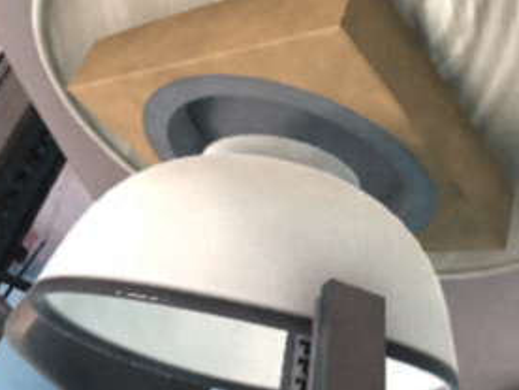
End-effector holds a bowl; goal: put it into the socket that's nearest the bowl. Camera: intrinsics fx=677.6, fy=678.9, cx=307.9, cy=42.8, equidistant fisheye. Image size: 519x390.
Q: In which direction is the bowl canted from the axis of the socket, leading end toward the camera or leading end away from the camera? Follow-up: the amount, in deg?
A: 1° toward

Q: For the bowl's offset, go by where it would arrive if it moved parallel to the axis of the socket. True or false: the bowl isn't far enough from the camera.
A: True

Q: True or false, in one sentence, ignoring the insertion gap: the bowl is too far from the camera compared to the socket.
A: False, it is not too far from the camera.

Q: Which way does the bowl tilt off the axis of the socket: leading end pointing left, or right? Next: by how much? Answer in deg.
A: 7° left

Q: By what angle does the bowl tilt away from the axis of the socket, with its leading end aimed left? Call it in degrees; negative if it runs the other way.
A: 7
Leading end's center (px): (280, 175)
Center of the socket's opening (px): (283, 175)
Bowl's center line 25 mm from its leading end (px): (263, 252)
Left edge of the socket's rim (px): (166, 129)
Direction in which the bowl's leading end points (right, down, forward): [0.17, -0.78, 0.61]
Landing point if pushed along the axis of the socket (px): (286, 158)
